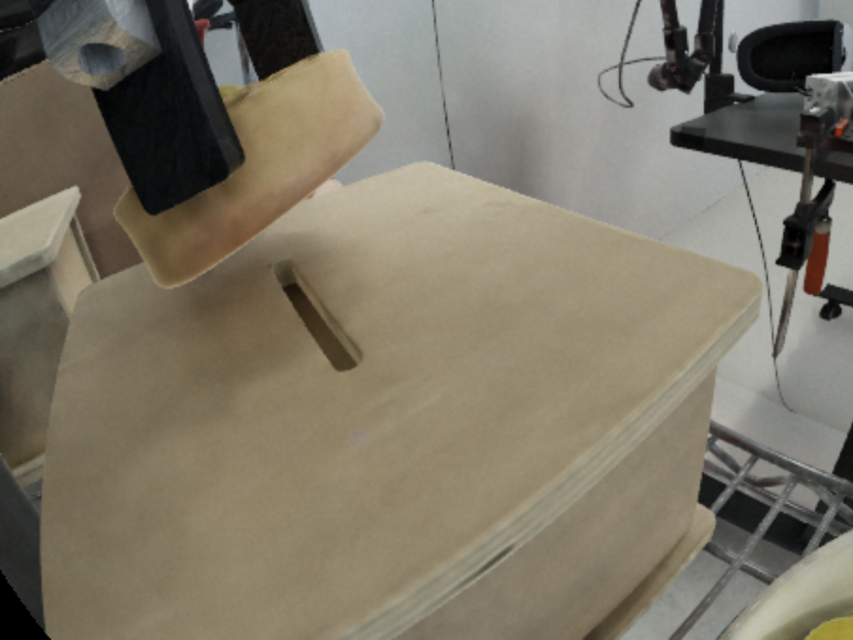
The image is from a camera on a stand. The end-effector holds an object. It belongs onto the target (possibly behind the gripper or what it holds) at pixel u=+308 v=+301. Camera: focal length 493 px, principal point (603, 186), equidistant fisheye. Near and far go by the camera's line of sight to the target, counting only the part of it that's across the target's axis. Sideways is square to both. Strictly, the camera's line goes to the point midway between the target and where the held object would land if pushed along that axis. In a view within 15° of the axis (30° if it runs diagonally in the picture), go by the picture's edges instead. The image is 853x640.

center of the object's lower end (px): (270, 199)
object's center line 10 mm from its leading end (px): (249, 165)
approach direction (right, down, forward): [0.04, 0.93, 0.37]
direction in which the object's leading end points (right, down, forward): [0.38, 0.82, 0.43]
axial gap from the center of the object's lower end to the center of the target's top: 20.5 mm
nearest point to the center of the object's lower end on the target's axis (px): (281, 221)
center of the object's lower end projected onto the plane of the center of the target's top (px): (293, 271)
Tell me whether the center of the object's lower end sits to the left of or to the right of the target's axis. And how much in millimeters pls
1.1 mm left
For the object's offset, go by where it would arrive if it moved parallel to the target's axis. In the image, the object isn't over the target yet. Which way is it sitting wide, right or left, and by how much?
Left, 1.1 mm
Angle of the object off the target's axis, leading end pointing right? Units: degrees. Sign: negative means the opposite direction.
19
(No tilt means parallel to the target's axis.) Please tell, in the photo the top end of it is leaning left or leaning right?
left
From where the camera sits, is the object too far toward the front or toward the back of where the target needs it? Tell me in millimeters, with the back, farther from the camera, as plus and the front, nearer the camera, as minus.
+18.1 mm
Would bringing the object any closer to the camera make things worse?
No
